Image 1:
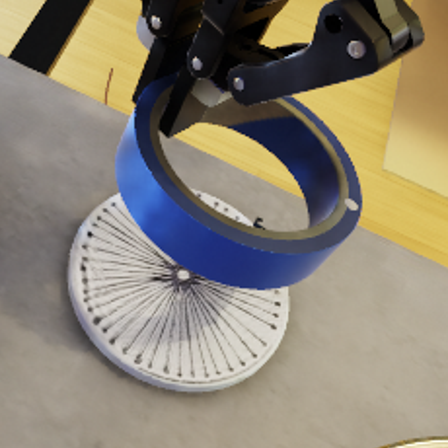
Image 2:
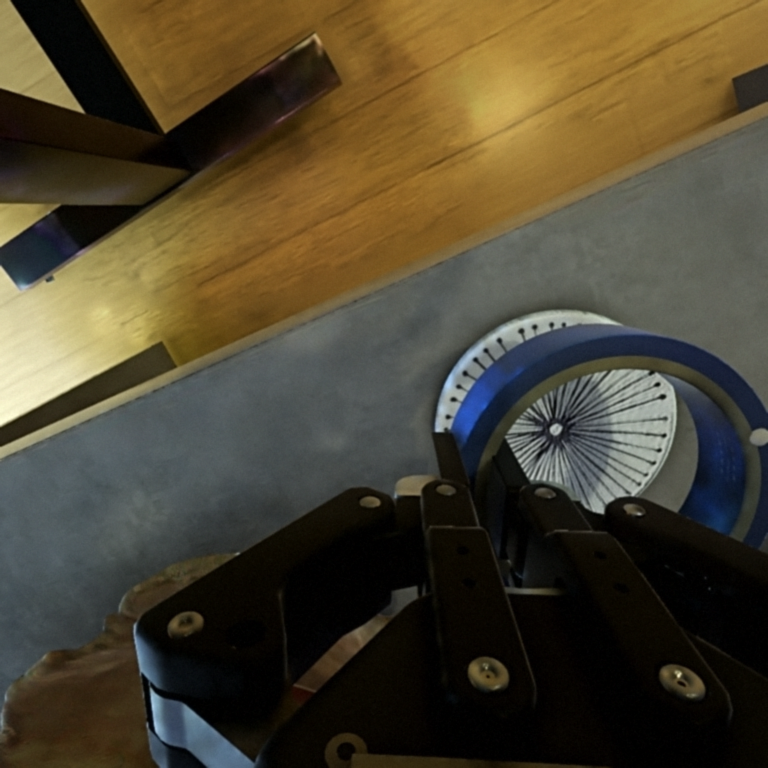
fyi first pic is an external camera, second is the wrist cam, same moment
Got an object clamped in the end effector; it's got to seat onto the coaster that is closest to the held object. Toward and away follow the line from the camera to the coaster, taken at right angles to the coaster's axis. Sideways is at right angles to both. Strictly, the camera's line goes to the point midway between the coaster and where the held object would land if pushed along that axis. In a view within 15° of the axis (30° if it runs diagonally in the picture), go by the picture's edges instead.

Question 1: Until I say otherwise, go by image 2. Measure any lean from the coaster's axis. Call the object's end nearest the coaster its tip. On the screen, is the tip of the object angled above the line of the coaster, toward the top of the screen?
No
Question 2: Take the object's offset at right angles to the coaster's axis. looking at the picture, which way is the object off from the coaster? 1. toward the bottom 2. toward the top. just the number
2
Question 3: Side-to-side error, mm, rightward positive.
-5.8 mm
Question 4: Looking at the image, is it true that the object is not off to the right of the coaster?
Yes
